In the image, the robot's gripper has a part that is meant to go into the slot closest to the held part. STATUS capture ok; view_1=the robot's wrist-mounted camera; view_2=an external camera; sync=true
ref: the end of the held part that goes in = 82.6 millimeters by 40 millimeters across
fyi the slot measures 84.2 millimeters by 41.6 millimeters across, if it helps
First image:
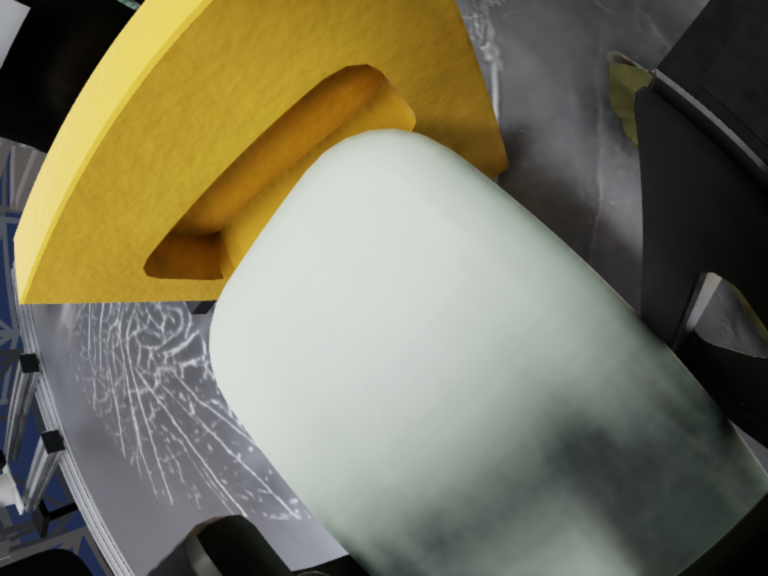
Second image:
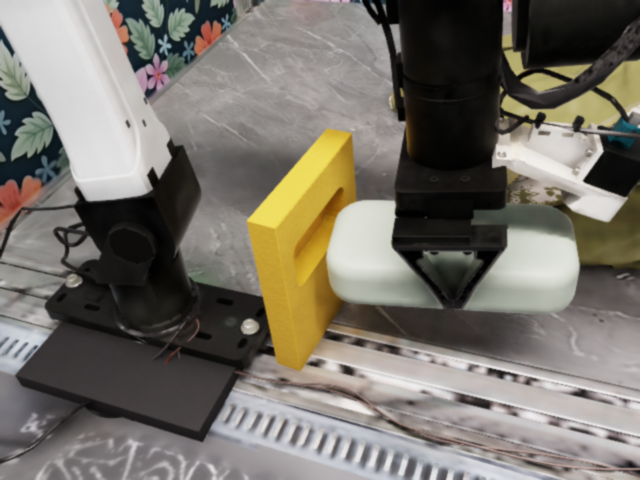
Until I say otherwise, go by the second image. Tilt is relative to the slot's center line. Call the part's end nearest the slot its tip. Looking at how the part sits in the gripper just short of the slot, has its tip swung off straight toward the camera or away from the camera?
Its tip has swung 10.0° toward the camera.

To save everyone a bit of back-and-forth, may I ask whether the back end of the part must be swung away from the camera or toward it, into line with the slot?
Toward

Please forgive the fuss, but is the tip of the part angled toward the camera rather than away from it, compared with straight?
Yes

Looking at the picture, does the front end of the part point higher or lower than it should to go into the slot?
lower

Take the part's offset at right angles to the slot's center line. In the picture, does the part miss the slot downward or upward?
It misses downward in the picture.

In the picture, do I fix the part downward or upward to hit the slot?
Fix it upward in the picture.

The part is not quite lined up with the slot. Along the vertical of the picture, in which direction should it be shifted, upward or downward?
Upward

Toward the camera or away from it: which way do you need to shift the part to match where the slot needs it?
Toward

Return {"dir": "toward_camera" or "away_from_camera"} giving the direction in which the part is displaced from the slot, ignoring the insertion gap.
{"dir": "away_from_camera"}

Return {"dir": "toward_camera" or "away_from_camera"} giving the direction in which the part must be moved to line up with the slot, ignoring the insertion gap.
{"dir": "toward_camera"}
